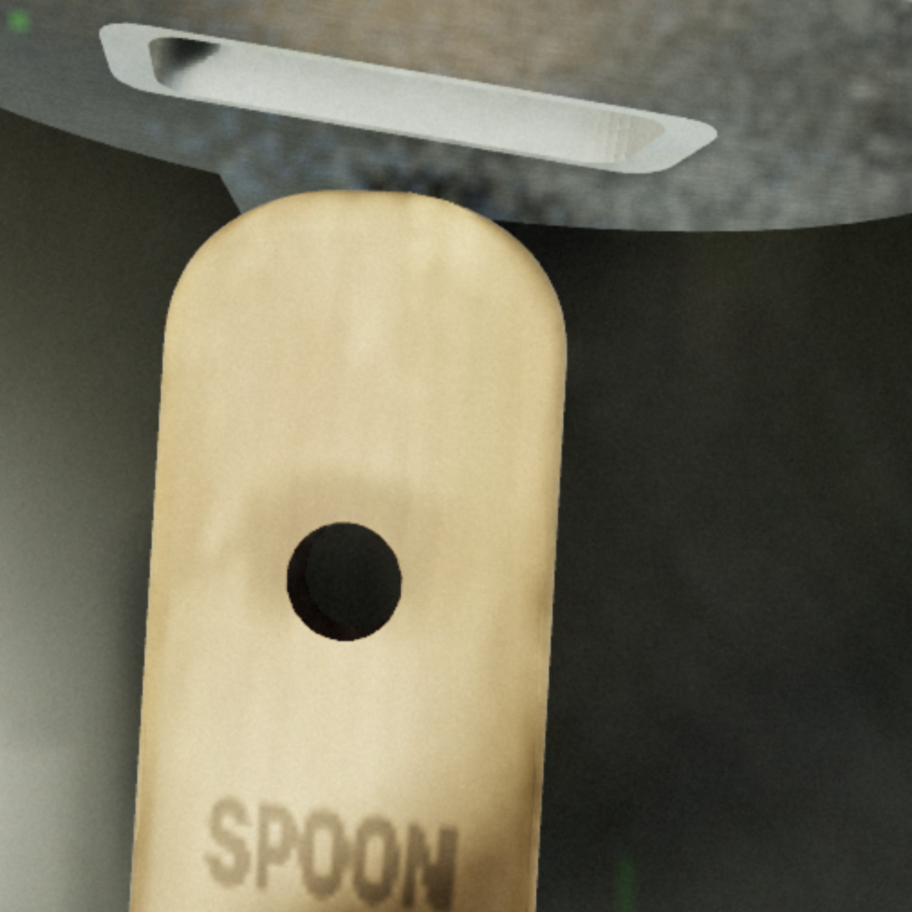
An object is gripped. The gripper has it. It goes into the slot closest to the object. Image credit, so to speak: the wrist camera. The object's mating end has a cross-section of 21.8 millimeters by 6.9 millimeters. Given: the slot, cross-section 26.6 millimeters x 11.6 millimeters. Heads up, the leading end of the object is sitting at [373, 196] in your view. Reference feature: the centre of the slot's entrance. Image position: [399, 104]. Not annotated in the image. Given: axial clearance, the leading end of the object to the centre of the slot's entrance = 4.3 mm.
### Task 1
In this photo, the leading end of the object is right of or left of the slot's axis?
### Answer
left
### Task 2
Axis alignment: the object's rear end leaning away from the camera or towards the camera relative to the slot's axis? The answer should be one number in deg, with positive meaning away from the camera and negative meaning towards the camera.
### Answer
1
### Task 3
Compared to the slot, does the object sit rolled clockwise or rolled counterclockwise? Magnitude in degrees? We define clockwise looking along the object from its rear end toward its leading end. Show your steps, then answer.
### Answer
Across its leading end, its midline runs from [254, 192] to [495, 200]
Matched to the slot, that would run from [251, 188] to [493, 204]
So it's rolled about 12° counterclockwise
=> counterclockwise, 12 deg
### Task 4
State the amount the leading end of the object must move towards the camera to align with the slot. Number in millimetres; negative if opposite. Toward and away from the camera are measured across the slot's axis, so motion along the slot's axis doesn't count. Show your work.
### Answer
Leading end at [373, 196], slot at [399, 104]
Gap along the axis ≈ 4.3 mm
Pushed straight in, it lands at [385, 120]
Its miss has a component of 17.7 px away from the camera
Scale that way ≈ 4.46 px/mm
Offset = 17.7 / 4.46 = 4.0 mm
=> 4.0
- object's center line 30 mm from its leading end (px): [340, 743]
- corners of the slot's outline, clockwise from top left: [145, 30], [679, 122], [615, 167], [156, 89]
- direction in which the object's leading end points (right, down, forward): [0.06, -1.00, 0.05]
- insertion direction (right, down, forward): [0.16, -0.98, 0.06]
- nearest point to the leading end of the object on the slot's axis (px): [386, 184]
